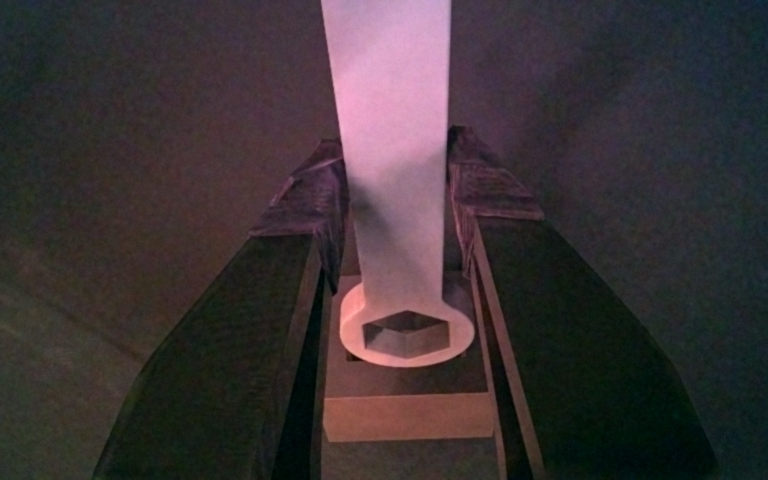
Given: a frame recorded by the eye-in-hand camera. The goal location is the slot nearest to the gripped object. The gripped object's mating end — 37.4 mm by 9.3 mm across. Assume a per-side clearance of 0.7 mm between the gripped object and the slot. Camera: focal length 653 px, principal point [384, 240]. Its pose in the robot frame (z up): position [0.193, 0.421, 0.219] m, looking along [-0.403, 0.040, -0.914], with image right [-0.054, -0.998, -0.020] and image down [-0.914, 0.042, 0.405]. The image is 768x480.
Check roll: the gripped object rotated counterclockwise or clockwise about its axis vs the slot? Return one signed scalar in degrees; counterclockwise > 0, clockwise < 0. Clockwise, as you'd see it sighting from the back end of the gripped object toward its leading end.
-1

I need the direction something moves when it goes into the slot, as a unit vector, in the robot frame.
[-0.88, 0.00, -0.48]

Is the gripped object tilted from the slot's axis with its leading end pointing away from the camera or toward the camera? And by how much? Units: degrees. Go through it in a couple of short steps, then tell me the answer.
If it were straight, the gripped object would be seen about 27° from end-on
It's seen about 28° from end-on
Its back end leans 28 - 27 = 1° away from the camera, so its leading end points toward the camera
Answer: 1 degree toward

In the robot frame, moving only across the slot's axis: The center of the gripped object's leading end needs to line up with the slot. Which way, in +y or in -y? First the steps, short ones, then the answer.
Move right ≈ -0.8 mm, along [0.01, -1.00, -0.02]
Move away from the camera ≈ 9.7 mm, along [0.48, 0.02, -0.88]
y: -0.8 × -1.0 + 9.7 × 0.02 = 1.0 mm
Answer: +y

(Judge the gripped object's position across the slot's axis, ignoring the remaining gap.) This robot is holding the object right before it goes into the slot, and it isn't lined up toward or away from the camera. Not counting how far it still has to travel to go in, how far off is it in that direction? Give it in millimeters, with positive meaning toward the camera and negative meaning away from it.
+9.7 mm

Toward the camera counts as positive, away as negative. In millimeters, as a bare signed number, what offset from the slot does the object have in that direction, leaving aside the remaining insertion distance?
9.7

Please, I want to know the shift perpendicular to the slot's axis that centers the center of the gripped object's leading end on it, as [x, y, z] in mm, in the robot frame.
[4.7, 1.1, -8.5]

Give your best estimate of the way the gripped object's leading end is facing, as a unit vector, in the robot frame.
[-0.88, 0.00, -0.48]

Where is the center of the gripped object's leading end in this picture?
[408, 353]

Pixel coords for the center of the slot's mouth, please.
[405, 344]

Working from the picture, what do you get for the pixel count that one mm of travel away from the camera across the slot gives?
2.7

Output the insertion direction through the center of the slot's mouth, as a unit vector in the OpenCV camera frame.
[0.06, 0.61, 0.79]

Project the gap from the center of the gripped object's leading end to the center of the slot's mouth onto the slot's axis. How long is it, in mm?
12.1 mm

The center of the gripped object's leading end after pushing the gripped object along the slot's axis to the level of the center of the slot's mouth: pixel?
[409, 371]
